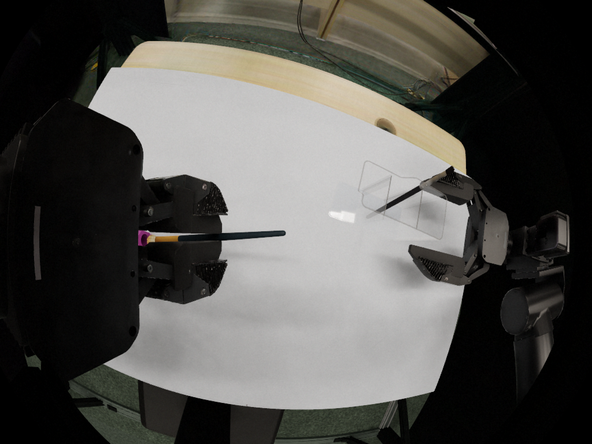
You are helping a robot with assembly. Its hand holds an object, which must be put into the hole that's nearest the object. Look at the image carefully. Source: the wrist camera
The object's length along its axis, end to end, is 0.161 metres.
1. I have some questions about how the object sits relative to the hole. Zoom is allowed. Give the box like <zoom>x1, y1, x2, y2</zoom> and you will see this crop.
<zoom>120, 200, 220, 300</zoom>
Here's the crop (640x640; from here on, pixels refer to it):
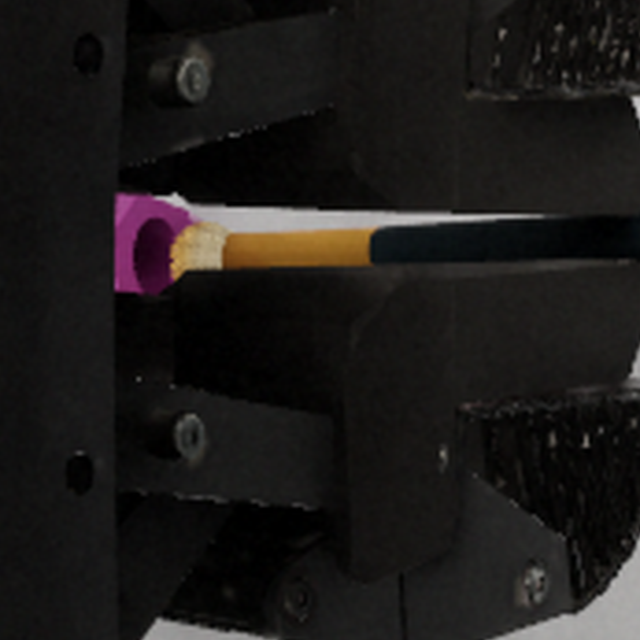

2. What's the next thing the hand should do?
Shift the object 4 mm to the near side. Then guide it straight in.
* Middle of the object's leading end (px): (179,259)
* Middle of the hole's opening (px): (156,258)
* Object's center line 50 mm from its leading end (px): (376,249)
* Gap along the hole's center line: 2 mm
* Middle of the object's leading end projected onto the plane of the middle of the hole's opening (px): (171,259)
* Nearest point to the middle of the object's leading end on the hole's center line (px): (164,257)
